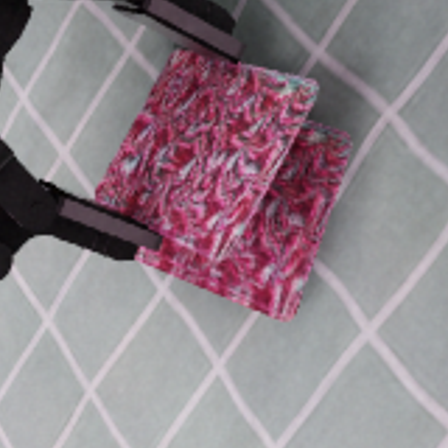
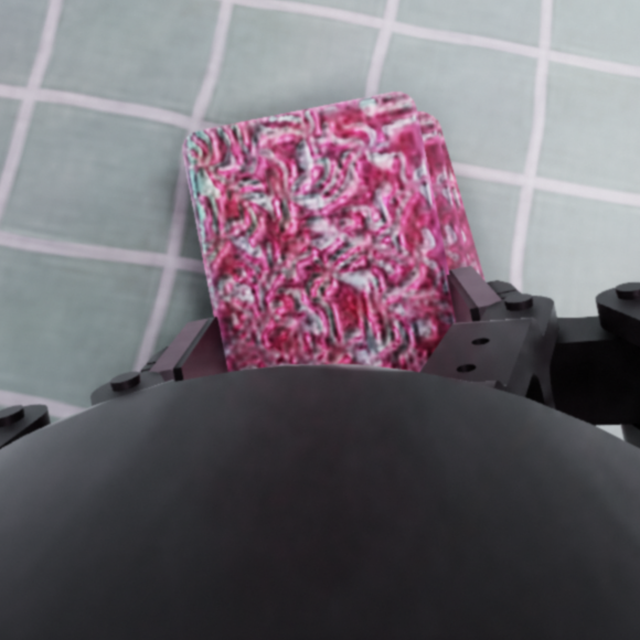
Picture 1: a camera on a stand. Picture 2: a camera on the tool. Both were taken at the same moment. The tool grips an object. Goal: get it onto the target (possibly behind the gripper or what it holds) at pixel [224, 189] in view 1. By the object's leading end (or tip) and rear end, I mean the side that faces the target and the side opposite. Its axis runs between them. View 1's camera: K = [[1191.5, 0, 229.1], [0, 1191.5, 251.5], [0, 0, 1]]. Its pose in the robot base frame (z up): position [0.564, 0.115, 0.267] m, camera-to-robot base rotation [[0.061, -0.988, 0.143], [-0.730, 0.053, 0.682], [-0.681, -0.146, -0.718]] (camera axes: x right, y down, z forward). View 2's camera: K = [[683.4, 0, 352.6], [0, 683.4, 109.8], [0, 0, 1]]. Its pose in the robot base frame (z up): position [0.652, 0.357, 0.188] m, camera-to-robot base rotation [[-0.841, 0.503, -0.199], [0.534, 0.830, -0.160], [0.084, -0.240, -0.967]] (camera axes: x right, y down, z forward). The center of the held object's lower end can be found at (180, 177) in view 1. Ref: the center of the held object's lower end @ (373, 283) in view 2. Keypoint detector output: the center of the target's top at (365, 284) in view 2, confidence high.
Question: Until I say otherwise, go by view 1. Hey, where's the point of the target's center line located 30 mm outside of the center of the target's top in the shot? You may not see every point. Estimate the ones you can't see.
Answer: (154, 170)
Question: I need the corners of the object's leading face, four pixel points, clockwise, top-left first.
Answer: (146, 105), (289, 152), (223, 266), (90, 198)
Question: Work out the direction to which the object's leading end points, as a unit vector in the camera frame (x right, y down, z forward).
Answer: [0.70, 0.44, 0.57]
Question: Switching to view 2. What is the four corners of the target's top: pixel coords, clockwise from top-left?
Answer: (230, 143), (433, 108), (509, 435), (285, 489)
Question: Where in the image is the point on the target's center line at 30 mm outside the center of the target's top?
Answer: (378, 285)
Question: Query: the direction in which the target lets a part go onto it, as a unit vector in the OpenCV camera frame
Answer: [-0.08, 0.24, 0.97]
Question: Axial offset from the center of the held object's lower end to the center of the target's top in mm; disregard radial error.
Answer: 19 mm
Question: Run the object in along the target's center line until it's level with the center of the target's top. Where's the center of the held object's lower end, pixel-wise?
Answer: (364, 283)
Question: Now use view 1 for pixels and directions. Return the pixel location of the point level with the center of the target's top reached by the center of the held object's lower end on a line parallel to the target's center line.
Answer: (224, 189)
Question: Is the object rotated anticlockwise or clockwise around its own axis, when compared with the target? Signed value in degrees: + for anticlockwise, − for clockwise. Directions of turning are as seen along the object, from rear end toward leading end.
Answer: -0.3
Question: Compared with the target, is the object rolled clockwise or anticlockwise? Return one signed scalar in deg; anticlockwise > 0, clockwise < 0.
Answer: -0.3
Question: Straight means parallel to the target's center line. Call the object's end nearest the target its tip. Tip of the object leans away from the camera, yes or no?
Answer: No
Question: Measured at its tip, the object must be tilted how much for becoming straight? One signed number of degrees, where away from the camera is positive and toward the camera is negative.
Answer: +10.9°
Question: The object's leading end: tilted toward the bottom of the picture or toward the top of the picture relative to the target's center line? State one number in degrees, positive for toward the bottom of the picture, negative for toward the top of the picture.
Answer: 15.7
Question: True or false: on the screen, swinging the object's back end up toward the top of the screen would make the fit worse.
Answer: True
